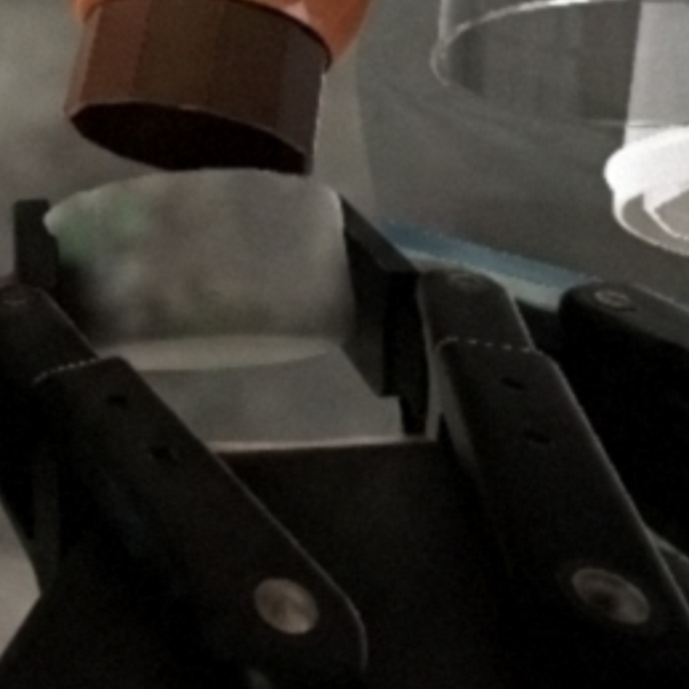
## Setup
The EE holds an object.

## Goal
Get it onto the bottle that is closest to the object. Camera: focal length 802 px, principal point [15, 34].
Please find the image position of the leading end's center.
[186, 217]
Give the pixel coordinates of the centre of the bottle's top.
[183, 145]
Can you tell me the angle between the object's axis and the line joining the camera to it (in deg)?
74
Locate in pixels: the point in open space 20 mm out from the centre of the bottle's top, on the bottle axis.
[164, 250]
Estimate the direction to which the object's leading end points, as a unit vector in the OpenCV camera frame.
[-0.02, -0.87, 0.49]
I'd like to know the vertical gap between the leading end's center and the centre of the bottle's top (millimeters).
12.8
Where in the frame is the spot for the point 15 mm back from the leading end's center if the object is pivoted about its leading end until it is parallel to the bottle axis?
[172, 298]
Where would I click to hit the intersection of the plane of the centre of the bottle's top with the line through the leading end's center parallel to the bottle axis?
[197, 152]
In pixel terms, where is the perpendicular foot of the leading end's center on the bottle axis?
[171, 211]
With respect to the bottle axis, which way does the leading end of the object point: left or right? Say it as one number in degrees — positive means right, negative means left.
-16
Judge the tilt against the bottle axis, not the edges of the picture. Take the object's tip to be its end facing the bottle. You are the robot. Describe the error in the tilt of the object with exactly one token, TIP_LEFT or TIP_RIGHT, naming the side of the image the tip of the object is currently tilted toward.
TIP_LEFT
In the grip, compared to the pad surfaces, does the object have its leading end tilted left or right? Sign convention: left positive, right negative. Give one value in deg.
-1
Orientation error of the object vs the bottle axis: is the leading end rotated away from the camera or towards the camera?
away
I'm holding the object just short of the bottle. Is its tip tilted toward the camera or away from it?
Away from the camera.
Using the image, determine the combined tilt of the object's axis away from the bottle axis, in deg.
17
